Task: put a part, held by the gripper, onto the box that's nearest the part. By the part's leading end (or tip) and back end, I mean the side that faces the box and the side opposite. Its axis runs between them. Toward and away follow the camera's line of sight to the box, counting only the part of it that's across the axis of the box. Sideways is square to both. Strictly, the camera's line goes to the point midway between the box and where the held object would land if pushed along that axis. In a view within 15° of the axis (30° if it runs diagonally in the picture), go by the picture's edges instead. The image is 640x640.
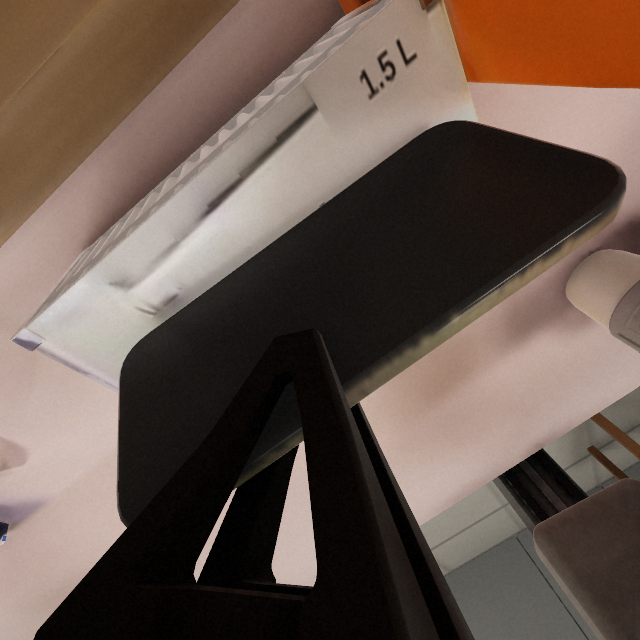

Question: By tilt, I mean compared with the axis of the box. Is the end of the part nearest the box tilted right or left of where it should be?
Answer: left
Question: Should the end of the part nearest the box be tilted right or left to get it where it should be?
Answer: right
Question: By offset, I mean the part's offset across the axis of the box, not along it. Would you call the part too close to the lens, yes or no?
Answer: Yes
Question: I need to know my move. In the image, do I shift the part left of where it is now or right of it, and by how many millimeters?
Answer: Left of it, 4.8 mm
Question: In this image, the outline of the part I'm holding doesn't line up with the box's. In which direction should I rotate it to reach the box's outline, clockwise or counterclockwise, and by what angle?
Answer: Counterclockwise, 5°.
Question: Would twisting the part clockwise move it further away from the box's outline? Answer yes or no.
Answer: Yes
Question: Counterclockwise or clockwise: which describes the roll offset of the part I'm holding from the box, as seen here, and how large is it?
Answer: Clockwise, 5°.
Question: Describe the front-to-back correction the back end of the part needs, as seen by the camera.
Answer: Leaning toward the camera
